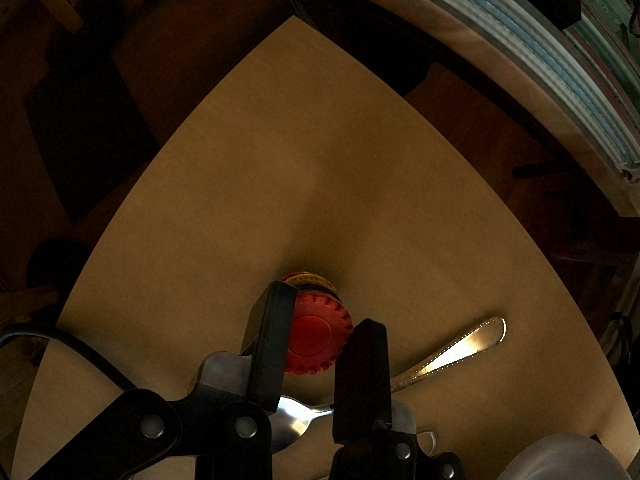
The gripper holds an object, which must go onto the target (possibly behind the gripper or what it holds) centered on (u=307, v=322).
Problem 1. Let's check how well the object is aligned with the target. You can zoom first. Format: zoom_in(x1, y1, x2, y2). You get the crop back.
zoom_in(200, 240, 380, 420)
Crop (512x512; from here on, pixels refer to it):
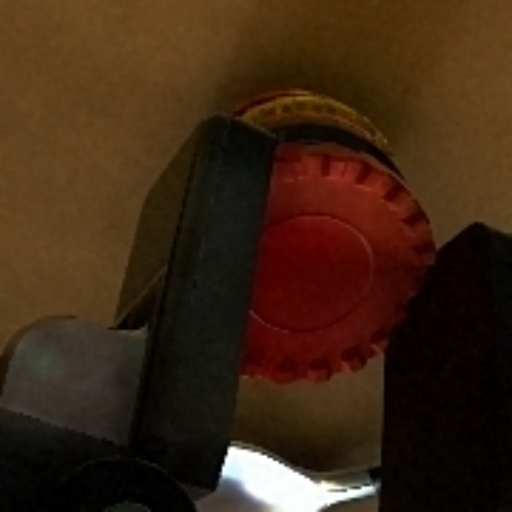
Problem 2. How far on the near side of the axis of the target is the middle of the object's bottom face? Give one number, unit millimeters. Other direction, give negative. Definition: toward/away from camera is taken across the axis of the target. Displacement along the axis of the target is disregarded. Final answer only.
2
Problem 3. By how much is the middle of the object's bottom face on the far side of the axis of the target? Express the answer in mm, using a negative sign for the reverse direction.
-2
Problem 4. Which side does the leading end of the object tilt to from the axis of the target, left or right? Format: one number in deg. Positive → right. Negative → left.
0
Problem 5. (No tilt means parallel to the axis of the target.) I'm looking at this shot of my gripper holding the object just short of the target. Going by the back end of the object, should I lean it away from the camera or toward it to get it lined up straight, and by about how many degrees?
Toward the camera, 10°
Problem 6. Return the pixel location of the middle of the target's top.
[306, 234]
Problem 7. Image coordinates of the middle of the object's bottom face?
[301, 259]
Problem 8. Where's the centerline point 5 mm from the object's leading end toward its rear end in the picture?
[308, 279]
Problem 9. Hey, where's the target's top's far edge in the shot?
[342, 330]
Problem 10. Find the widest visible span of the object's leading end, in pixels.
255
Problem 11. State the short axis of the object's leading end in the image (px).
219
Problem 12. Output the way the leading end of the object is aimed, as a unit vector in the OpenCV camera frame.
[-0.21, -0.21, 0.96]
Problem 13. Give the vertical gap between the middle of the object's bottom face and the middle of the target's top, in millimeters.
14
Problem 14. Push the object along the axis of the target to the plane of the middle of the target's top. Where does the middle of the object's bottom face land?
[289, 225]
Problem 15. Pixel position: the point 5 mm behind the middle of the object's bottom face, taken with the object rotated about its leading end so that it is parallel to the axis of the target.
[306, 273]
